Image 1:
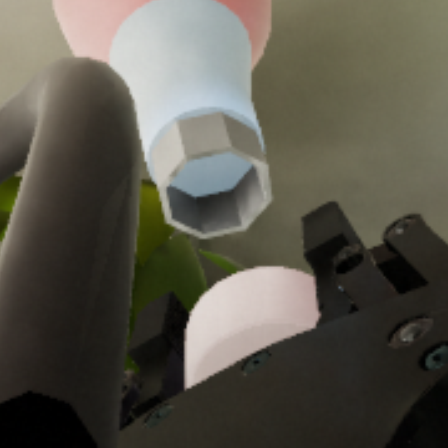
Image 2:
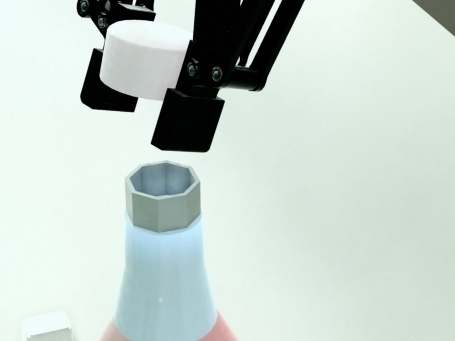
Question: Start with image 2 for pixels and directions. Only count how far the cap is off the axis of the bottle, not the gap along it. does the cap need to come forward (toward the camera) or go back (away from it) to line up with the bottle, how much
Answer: back, 3.7 mm
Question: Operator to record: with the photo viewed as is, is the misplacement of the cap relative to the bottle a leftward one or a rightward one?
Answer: Leftward
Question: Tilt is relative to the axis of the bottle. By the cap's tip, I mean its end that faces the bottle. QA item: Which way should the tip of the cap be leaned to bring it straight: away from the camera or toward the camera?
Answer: The tip should be leaned 8.9° away from the camera.
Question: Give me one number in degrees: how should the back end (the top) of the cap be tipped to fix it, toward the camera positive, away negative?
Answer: +8.9°
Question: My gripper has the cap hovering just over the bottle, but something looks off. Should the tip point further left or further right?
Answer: Further right.
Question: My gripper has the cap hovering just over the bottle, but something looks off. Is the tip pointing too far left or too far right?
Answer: Too far left.
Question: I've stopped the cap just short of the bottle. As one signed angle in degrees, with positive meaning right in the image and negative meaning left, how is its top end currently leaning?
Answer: 11.2°
